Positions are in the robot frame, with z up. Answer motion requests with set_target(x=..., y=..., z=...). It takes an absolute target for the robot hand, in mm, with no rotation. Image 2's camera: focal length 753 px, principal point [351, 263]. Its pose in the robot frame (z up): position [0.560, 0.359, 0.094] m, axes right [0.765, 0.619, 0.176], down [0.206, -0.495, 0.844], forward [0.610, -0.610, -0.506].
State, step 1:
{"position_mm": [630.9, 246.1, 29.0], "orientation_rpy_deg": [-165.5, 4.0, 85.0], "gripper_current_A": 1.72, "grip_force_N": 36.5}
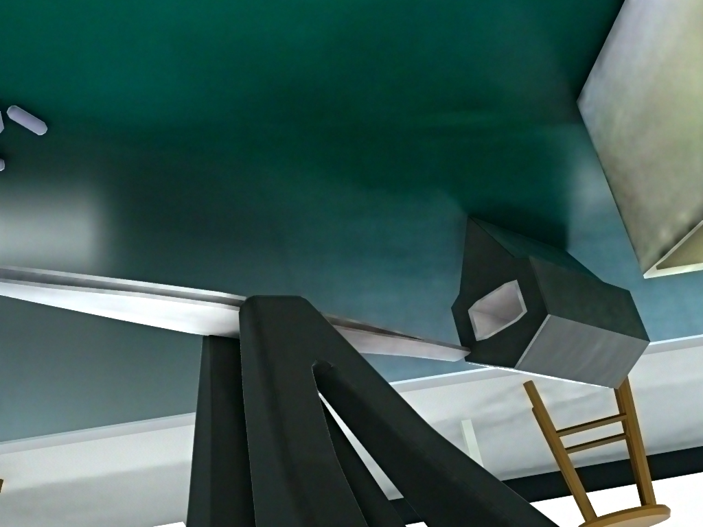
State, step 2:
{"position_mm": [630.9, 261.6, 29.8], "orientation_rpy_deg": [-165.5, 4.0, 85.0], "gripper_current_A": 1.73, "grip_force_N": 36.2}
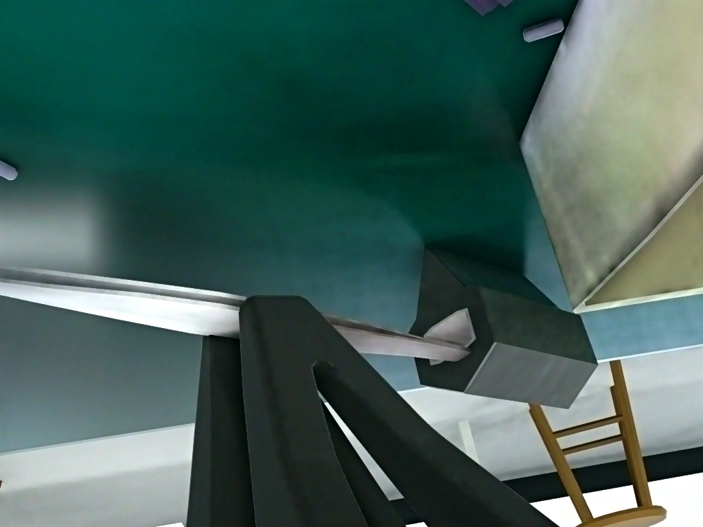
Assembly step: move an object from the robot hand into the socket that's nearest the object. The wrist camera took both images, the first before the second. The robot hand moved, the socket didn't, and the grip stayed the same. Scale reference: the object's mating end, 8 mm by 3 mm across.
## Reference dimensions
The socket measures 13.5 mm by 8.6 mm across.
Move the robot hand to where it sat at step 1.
set_target(x=630.9, y=246.1, z=29.0)
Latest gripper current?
1.73 A
